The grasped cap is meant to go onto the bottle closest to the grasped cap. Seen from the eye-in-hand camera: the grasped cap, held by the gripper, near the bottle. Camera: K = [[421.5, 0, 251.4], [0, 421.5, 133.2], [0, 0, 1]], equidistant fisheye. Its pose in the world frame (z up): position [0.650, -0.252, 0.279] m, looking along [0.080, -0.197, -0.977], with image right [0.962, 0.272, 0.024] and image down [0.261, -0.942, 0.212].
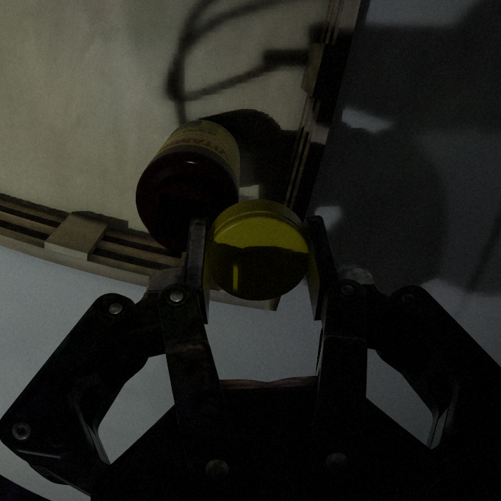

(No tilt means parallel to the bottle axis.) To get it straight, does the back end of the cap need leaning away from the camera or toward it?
Toward the camera
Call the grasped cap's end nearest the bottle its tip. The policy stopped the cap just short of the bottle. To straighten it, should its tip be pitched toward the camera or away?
Its tip should be pitched away from the camera.
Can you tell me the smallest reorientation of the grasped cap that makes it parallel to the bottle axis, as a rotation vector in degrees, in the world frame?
[-5, -1, 0]
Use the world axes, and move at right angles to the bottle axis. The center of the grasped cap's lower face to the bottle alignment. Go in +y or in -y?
-y
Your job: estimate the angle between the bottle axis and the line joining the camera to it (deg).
25°
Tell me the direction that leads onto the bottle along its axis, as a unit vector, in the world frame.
[0.00, 0.00, -1.00]
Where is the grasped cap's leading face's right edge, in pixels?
[305, 247]
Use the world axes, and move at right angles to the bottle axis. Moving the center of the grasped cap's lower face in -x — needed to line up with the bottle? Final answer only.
Yes
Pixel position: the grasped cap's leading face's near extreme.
[264, 198]
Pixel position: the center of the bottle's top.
[180, 219]
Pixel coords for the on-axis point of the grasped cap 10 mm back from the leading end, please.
[258, 256]
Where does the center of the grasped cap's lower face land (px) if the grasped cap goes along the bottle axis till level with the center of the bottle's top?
[256, 227]
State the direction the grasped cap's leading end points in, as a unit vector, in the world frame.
[-0.02, 0.08, -1.00]
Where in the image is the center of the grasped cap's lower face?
[257, 242]
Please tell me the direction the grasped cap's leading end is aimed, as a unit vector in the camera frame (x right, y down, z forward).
[-0.02, -0.29, 0.96]
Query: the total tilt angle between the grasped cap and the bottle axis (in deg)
5°
